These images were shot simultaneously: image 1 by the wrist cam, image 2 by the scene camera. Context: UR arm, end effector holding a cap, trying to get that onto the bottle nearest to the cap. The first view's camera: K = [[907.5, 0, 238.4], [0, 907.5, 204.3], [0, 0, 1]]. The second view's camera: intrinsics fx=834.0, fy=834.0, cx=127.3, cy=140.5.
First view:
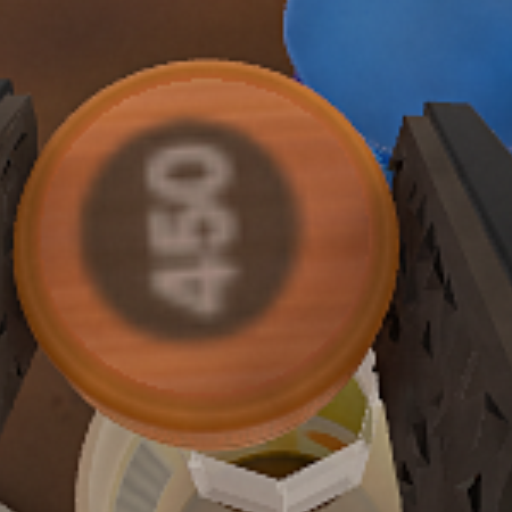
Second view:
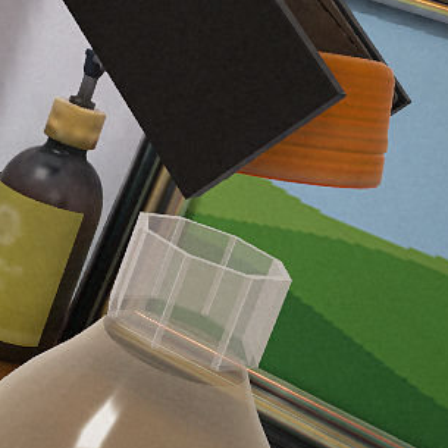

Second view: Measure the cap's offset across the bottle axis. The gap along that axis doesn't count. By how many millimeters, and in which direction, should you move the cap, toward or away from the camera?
4.2 mm toward the camera
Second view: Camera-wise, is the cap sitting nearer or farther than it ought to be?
farther
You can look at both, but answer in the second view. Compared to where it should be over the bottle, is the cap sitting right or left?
right
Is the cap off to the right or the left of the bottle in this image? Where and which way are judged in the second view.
The right
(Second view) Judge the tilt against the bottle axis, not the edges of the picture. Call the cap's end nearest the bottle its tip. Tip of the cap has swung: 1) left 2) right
2
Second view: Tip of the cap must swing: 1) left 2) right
1
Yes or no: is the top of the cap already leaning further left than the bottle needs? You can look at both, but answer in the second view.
yes
